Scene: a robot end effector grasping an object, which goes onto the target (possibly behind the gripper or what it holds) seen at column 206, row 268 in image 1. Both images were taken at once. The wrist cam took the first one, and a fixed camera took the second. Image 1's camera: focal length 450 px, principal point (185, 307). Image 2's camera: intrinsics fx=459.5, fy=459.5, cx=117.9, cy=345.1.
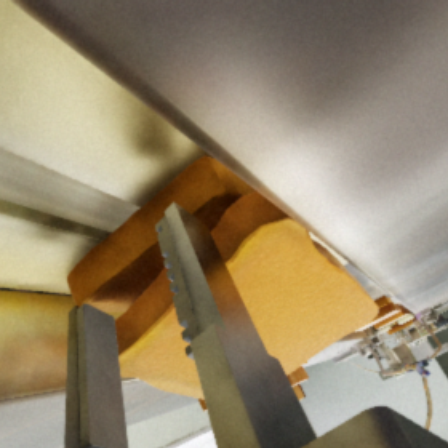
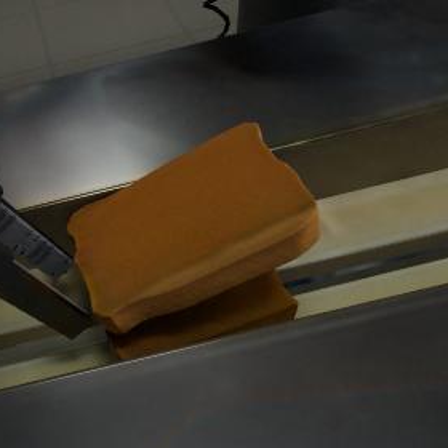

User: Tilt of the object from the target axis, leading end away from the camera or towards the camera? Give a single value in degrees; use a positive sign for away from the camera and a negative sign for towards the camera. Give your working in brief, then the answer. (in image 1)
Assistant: If it were straight, the object would be seen about 78° from end-on
It's seen about 60° from end-on
Its back end leans 78 - 60 = 18° towards the camera, so its leading end points away from the camera
=> +18
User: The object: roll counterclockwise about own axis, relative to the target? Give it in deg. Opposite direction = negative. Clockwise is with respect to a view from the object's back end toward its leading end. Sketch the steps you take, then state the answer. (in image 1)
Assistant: Across its leading end, its midline runs from (164, 365) to (326, 244)
Matched to the target, that would run from (170, 366) to (322, 240)
So it's rolled about 5° clockwise
=> -5
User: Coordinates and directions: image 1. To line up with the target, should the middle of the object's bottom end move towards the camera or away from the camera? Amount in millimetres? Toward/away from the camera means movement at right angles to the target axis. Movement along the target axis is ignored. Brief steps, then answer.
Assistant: Image 1: leading end at (239, 309), target at (206, 268)
Image 2: leading end at (183, 239), target at (184, 277)
Let g be the gap along the axis, d the offset away from image 1's camera, and s the offset to the right in image 1
s ≈ 3.6 mm
In image 1 it looks 18.6 mm out along the axis: 0.95 g + 0.31 d = 18.6
In image 2 it looks -0.2 mm across the axis (right is positive): 1.0 d + 0.06 s = -0.2
Solving: g = 19.7 mm, d = -0.4 mm
=> 0.4 mm away
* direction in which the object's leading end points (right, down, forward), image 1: [-0.34, -0.76, 0.55]
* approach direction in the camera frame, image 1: [-0.42, -0.87, 0.26]
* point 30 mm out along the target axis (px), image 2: (184, 226)
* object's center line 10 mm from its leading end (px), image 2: (175, 221)
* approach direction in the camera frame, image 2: [0.13, 0.55, 0.83]
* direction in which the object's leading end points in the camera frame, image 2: [0.43, 0.54, 0.73]
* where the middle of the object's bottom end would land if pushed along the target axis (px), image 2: (184, 271)
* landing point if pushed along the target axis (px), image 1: (215, 263)
